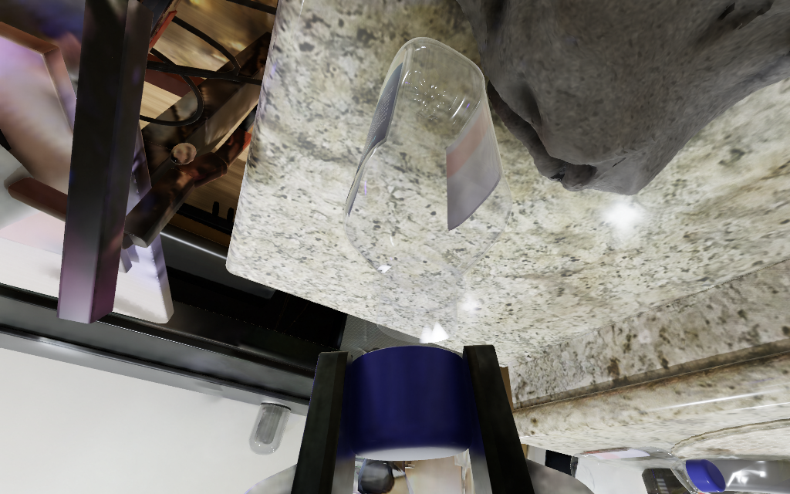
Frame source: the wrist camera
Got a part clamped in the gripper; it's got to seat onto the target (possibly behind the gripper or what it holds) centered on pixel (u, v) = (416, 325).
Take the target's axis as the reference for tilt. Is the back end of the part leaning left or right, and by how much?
Right, 8°
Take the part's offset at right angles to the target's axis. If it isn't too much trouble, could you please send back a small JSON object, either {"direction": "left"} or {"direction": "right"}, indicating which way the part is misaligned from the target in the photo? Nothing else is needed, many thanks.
{"direction": "left"}
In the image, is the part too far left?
Yes
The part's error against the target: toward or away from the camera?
Toward
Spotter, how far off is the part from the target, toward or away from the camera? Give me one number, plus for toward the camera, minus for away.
+2.5 mm
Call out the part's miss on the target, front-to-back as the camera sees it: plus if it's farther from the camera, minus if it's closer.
-2.5 mm
